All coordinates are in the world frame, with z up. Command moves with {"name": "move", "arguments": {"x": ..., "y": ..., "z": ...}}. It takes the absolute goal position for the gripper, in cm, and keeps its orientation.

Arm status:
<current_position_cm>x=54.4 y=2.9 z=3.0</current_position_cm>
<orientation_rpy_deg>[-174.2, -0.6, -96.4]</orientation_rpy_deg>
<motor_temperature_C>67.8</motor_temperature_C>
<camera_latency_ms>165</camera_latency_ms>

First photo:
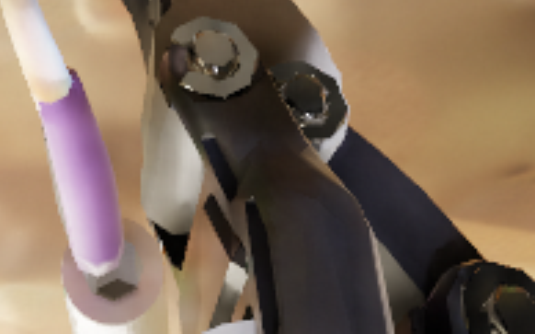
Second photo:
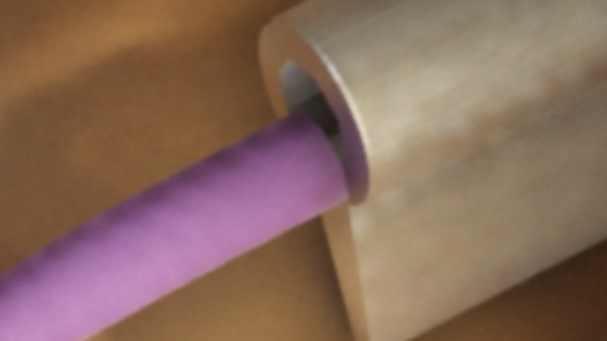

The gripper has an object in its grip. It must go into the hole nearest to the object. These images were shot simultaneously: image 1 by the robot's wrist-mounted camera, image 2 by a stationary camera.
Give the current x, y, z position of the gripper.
x=54.4 y=2.9 z=3.0
